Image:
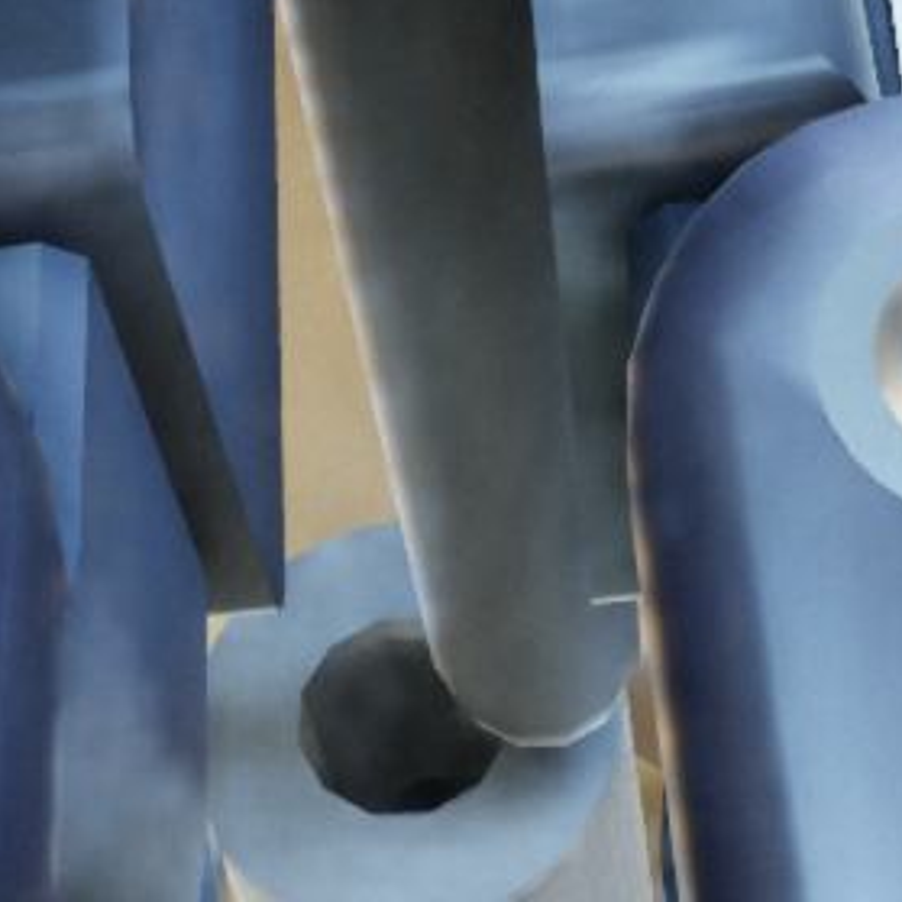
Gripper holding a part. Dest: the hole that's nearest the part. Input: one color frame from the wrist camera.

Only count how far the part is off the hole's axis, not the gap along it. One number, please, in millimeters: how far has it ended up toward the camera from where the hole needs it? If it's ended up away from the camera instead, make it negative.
+3.3 mm
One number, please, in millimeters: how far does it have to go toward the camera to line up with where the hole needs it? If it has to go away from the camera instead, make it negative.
-3.3 mm
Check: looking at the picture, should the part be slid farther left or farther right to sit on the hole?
Farther left
